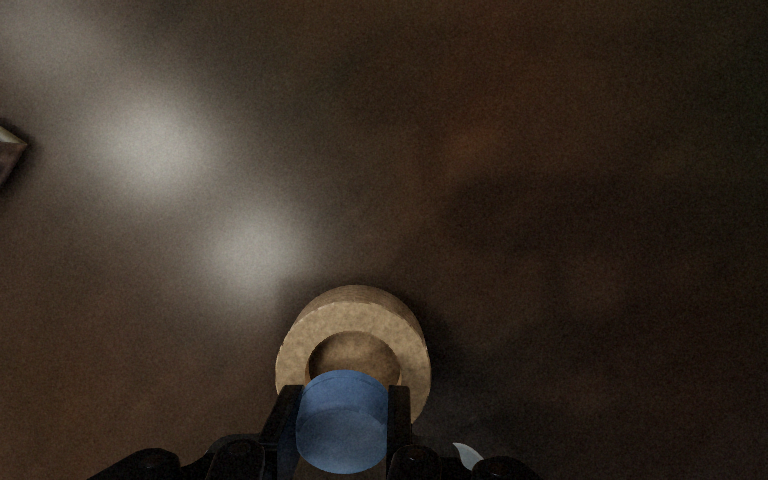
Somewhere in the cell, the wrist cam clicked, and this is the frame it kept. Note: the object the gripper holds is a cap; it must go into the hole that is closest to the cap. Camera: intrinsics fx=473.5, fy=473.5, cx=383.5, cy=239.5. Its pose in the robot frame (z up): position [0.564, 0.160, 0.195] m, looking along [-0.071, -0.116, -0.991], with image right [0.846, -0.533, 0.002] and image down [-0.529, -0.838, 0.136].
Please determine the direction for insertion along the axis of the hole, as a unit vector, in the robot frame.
[0.00, 0.00, -1.00]
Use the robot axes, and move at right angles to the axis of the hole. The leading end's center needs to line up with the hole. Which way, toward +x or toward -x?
+x
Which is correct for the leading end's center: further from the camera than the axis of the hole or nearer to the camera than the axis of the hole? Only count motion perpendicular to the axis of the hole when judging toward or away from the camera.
Further
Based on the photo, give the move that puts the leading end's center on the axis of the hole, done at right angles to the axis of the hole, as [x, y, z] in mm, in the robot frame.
[2.0, 0.8, 0.0]
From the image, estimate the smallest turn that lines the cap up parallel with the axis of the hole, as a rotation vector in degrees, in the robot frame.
[-14, 10, 0]
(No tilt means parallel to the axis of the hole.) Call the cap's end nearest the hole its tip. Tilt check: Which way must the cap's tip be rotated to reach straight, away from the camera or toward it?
The tip must be rotated 17° away from the camera.
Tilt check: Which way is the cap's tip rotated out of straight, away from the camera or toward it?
The tip is rotated 17° toward the camera.
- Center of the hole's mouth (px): (353, 377)
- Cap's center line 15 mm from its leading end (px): (341, 440)
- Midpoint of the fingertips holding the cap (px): (346, 412)
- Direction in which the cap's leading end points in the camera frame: [0.02, -0.42, 0.91]
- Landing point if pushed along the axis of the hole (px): (349, 381)
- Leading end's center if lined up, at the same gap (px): (349, 399)
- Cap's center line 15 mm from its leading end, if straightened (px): (342, 428)
